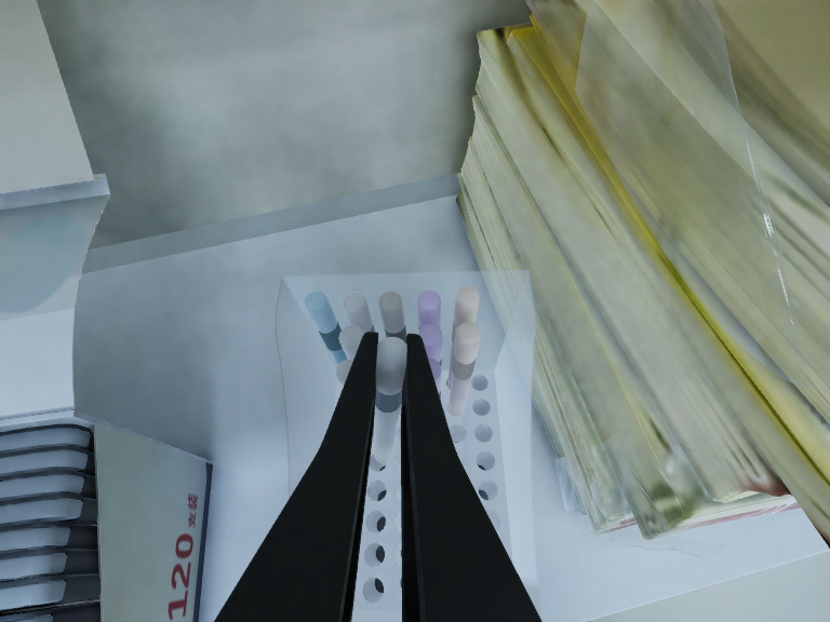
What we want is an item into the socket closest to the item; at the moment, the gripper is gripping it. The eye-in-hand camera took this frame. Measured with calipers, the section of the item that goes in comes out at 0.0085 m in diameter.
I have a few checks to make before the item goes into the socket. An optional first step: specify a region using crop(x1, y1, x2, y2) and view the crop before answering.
crop(350, 390, 460, 500)
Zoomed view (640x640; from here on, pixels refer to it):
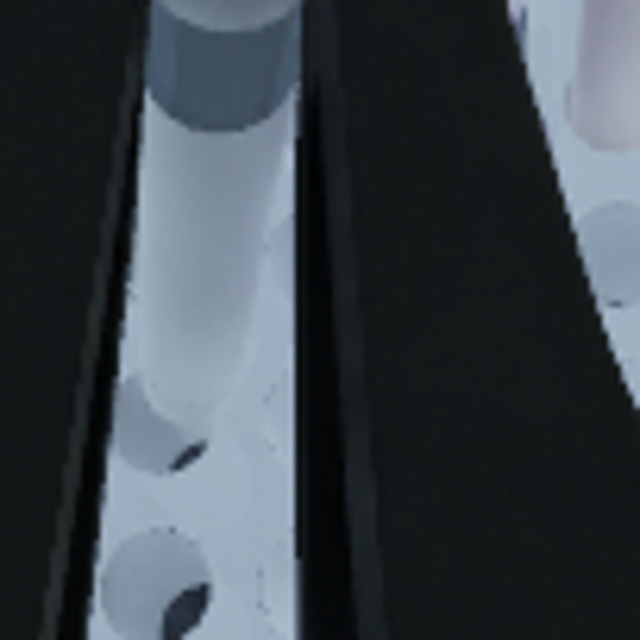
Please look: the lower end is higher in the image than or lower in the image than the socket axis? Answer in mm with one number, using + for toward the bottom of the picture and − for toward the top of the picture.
-3
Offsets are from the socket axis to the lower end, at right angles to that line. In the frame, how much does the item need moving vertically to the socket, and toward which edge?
3 mm, toward the bottom edge
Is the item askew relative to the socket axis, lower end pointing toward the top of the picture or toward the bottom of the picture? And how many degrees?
0°
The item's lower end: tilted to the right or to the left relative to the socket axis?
left
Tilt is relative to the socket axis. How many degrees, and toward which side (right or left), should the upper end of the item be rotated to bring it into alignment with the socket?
7° to the left
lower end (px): [190, 378]
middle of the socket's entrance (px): [161, 417]
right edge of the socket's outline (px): [216, 416]
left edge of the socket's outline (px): [105, 417]
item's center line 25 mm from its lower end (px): [195, 322]
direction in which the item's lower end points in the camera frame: [-0.08, 0.47, 0.88]
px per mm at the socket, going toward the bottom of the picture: 11.9
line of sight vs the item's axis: 10°
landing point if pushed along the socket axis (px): [193, 382]
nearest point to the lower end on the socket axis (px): [158, 413]
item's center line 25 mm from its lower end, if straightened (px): [156, 319]
